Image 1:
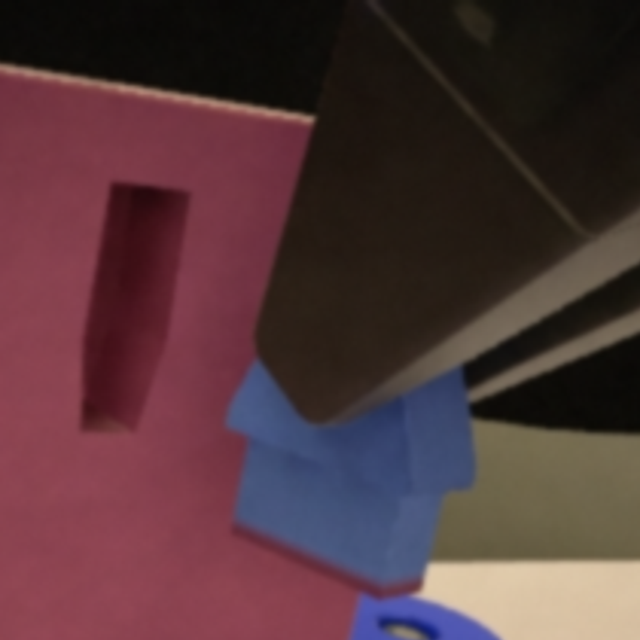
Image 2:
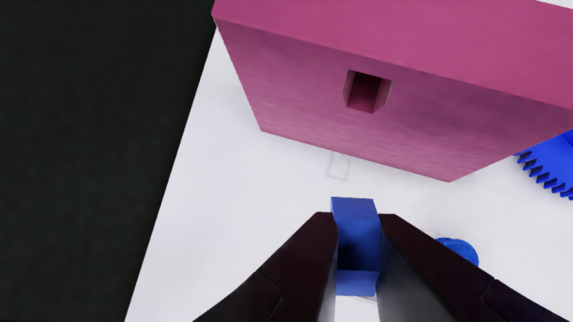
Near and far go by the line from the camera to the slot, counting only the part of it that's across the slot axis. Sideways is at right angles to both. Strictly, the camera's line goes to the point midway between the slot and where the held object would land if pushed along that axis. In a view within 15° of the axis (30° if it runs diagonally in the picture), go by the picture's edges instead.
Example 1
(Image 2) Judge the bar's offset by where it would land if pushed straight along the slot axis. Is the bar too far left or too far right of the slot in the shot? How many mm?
Right, 3.1 mm
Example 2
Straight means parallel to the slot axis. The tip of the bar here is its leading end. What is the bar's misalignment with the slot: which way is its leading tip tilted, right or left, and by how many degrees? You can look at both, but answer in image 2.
Left, 15 degrees
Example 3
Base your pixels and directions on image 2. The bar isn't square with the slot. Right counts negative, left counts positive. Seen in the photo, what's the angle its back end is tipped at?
-15°
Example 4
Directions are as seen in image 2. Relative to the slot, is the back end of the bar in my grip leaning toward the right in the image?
Yes
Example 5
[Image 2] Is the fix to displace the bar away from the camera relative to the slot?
No
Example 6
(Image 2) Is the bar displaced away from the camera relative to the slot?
Yes
